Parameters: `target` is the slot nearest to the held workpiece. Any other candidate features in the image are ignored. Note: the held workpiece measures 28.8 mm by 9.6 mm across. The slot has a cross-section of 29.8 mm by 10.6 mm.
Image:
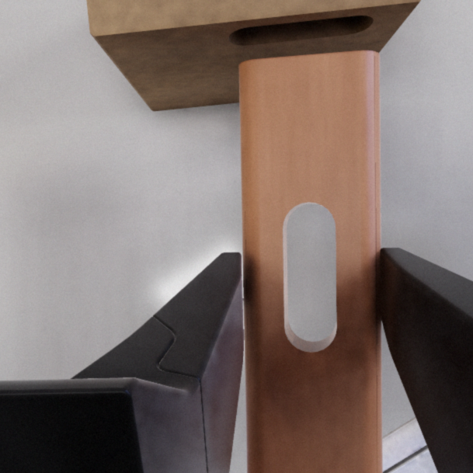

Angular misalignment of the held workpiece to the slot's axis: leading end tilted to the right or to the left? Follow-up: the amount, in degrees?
right, 4.2 degrees
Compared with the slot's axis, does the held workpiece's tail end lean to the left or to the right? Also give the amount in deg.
left, 4.2 degrees
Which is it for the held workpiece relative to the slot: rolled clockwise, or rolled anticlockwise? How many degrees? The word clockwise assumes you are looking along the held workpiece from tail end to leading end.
anticlockwise, 9.9 degrees
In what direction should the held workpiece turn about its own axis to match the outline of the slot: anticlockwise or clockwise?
clockwise
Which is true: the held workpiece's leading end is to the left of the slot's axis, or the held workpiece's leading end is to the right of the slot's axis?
right
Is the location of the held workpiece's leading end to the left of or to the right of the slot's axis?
right
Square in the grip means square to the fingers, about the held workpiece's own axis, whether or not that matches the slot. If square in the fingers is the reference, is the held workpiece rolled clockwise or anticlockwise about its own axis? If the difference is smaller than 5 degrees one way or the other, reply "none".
anticlockwise
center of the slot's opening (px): [300, 31]
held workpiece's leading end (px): [307, 61]
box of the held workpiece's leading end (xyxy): [238, 50, 379, 72]
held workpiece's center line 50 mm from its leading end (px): [310, 301]
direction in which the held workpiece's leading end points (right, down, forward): [-0.02, -1.00, -0.05]
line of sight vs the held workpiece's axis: 73.5 degrees
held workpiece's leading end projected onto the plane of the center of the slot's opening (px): [304, 30]
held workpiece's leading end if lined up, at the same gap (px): [302, 62]
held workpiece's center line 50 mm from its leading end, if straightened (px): [328, 300]
